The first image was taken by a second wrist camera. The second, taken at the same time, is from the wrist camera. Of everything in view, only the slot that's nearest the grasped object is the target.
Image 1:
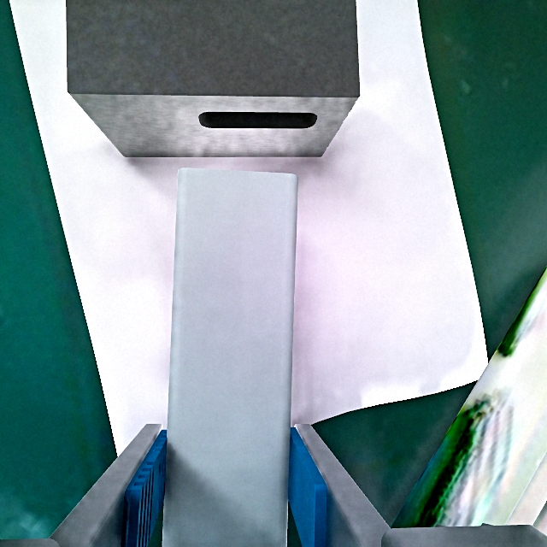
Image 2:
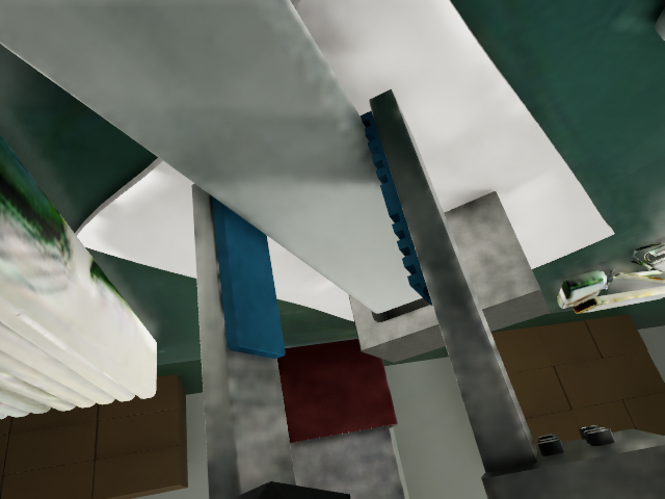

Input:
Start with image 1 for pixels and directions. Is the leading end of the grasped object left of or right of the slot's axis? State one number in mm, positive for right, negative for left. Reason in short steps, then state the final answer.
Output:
Leading end at (238, 175), slot at (258, 120)
Gap along the axis ≈ 21.0 mm
Pushed straight in, it lands at (236, 116)
Its miss has a component of 21.4 px left
Scale that way ≈ 2.83 px/mm
Offset = 21.4 / 2.83 = 7.6 mm
Final answer: -7.6

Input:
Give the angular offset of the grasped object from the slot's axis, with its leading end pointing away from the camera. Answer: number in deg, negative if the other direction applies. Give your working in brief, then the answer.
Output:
If it were straight, the grasped object would be seen about 73° from end-on
It's seen about 74° from end-on
Its rear end leans 74 - 73 = 1° away from the camera, so its leading end points toward the camera
Final answer: -1

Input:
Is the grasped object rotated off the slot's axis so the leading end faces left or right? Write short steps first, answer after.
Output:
Leading end at (238, 175)
50 mm back along its center line: (233, 320)
If it were straight, that would be at (243, 320)
The difference has a component of 10.0 px left
At about 2.94 px/mm, that's 10.0 / 2.94 = 3.4 mm
Its rear end leans asin(3.4 / 50) = 4° that way, so its leading end points right
Final answer: Right

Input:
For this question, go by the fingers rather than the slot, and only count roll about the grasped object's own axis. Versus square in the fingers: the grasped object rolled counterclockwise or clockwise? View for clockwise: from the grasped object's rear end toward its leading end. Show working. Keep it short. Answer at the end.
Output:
Across its leading end, its midline runs from (178, 172) to (297, 178)
Square in the fingers, that would run from (178, 171) to (297, 179)
So it's rolled about 2° counterclockwise
Final answer: Counterclockwise

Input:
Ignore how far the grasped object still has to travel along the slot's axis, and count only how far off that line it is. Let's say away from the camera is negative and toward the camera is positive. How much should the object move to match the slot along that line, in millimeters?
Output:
-3.6 mm

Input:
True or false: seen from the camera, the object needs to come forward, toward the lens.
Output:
False
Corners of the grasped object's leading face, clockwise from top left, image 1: (175, 167), (300, 173), (295, 183), (181, 177)
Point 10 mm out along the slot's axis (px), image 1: (259, 148)
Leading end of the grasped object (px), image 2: (410, 288)
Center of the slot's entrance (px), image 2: (408, 299)
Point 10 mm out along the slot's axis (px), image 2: (401, 294)
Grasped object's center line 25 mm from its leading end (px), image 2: (393, 270)
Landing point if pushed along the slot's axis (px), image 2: (424, 299)
